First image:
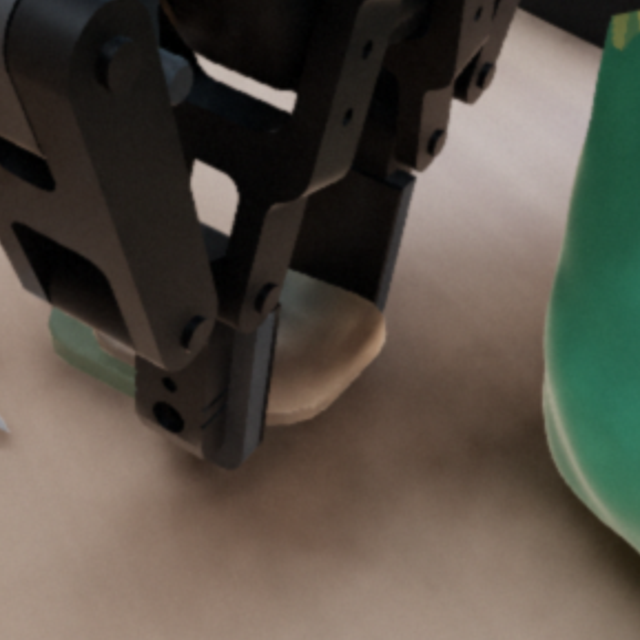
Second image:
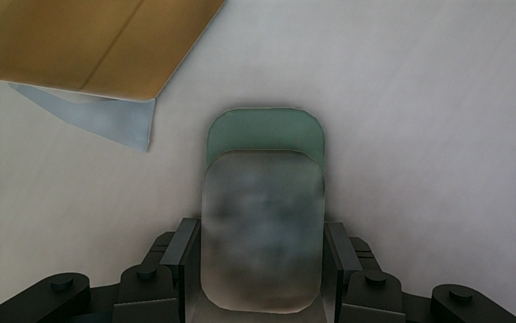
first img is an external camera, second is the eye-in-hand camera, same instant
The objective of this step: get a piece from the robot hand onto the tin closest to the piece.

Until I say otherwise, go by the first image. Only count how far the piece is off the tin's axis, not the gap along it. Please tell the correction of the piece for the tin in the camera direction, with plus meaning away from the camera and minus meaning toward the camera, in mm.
+7.8 mm
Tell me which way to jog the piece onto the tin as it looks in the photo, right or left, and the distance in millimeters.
Left, 10.1 millimeters
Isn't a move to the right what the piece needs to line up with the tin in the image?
No
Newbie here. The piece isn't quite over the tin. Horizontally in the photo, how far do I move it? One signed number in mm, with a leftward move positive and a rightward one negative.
+10.1 mm
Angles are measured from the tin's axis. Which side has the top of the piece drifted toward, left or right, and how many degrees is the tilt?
Left, 3°
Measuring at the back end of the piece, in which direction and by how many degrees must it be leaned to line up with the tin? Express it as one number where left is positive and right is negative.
-3°
